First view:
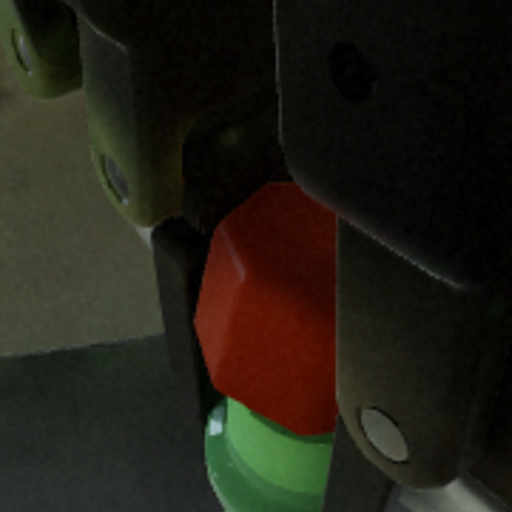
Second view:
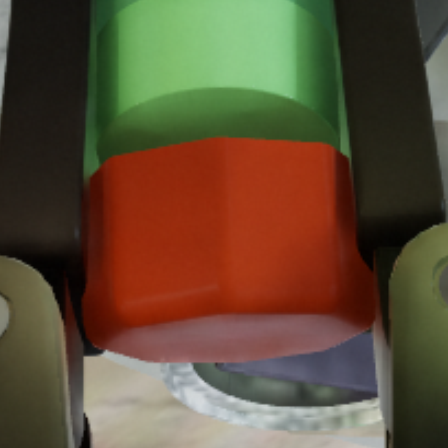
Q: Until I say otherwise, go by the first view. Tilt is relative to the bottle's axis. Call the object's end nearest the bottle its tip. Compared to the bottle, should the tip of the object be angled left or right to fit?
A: Right.
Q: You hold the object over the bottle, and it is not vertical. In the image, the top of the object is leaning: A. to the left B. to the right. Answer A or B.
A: B
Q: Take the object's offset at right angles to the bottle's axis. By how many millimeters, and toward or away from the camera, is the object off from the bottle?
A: 1.3 mm toward the camera.
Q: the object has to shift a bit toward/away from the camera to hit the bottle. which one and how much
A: away, 1.3 mm
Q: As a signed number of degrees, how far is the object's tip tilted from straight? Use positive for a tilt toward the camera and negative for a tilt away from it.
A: +12°
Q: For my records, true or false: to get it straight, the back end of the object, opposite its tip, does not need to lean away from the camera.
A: True
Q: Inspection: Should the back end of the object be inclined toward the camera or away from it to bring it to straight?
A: The back end should be inclined 12° toward the camera.
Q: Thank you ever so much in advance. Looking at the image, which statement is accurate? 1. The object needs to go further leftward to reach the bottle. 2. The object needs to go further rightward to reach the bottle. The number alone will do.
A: 2
